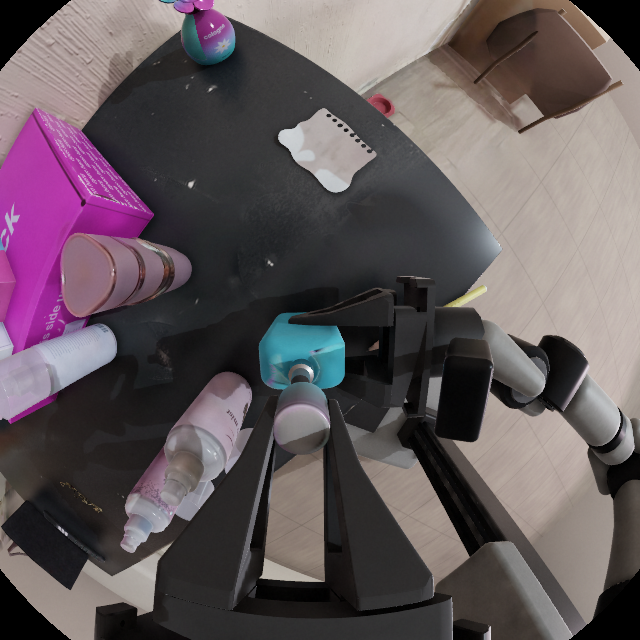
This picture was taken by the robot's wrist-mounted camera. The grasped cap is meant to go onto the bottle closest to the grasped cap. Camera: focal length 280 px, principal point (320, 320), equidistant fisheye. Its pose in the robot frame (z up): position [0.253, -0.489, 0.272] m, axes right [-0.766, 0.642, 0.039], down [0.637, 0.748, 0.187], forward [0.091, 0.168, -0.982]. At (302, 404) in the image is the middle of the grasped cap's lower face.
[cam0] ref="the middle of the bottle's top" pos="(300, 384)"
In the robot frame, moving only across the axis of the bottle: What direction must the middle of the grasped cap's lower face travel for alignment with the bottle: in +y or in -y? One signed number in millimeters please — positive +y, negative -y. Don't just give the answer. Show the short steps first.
Move right ≈ -1.6 mm, along [-0.72, 0.69, 0.00]
Move away from the camera ≈ 0.8 mm, along [0.69, 0.72, 0.00]
y: -1.6 × 0.69 + 0.8 × 0.72 = -0.5 mm
Answer: -0.5
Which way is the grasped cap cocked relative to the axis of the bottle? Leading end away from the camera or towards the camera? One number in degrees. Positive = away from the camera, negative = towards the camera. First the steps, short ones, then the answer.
Leading end at (302, 404)
20 mm back along its center line: (301, 426)
If it were straight, that would be at (301, 430)
The difference has a component of 4.0 px towards the camera
At about 2.25 px/mm, that's 4.0 / 2.25 = 1.8 mm
Its tail end leans asin(1.8 / 20) = 5° that way, so its leading end points away from the camera
Answer: 5
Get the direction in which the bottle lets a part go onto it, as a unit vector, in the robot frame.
[0.00, 0.00, -1.00]
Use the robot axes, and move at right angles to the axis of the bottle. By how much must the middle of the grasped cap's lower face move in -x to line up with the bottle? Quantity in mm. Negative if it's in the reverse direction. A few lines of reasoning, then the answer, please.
Move right ≈ -1.6 mm, along [-0.72, 0.69, 0.00]
Move away from the camera ≈ 0.8 mm, along [0.69, 0.72, 0.00]
x: -1.6 × -0.72 + 0.8 × 0.69 = 1.7 mm
Answer: -1.7
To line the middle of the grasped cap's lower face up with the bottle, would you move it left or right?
Left
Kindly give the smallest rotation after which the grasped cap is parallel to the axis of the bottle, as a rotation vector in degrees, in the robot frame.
[-4, 3, 0]
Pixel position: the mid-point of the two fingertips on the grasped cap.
(302, 403)
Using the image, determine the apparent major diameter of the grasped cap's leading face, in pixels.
49 px
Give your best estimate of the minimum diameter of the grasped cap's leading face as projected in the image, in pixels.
44 px
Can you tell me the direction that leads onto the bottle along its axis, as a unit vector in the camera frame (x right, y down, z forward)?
[-0.04, -0.19, 0.98]
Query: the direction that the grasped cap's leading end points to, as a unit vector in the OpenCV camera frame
[-0.04, -0.10, 0.99]
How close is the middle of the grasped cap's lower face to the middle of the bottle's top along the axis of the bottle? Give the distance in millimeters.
24.2 mm
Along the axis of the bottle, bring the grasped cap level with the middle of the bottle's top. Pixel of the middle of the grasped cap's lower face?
(303, 382)
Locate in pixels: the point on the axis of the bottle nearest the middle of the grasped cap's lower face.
(298, 406)
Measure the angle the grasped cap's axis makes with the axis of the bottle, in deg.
5°
